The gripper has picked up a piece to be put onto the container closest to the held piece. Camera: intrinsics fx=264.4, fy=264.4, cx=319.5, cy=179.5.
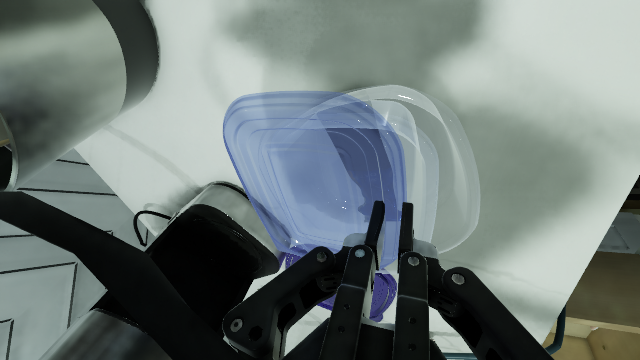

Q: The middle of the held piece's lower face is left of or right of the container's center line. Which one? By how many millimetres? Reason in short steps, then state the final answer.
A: Leading end at (317, 199), container at (350, 212)
Gap along the axis ≈ 8.0 mm
Pushed straight on, it lands at (320, 192)
Its miss has a component of 35.3 px left
Scale that way ≈ 1.34 px/mm
Offset = 35.3 / 1.34 = 26.3 mm
=> 26.3 mm left

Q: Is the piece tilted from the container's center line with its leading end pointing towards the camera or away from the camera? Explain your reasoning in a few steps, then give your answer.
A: Leading end at (317, 199)
10 mm back along its center line: (312, 210)
If it were straight, that would be at (312, 209)
The difference has a component of 0.7 px away from the camera
At about 0.93 px/mm, that's 0.7 / 0.93 = 0.8 mm
Its tail end leans asin(0.8 / 10) = 5° that way, so its leading end points towards the camera
=> towards

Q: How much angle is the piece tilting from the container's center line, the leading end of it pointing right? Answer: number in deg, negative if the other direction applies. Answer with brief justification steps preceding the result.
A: Leading end at (317, 199)
10 mm back along its center line: (312, 210)
If it were straight, that would be at (312, 209)
The difference has a component of 0.4 px left
At about 1.44 px/mm, that's 0.4 / 1.44 = 0.3 mm
Its tail end leans asin(0.3 / 10) = 2° that way, so its leading end points right
=> 2

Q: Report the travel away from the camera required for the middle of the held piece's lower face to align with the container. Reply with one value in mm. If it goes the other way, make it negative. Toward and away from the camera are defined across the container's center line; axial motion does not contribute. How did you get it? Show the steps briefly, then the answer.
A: Leading end at (317, 199), container at (350, 212)
Gap along the axis ≈ 8.0 mm
Pushed straight on, it lands at (320, 192)
Its miss has a component of 8.2 px towards the camera
Scale that way ≈ 0.91 px/mm
Offset = 8.2 / 0.91 = 9.0 mm
=> 9.0

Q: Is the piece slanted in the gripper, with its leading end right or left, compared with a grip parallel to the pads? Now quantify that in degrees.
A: 4° right

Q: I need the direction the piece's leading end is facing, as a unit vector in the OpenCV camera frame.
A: [0.34, -0.67, 0.66]
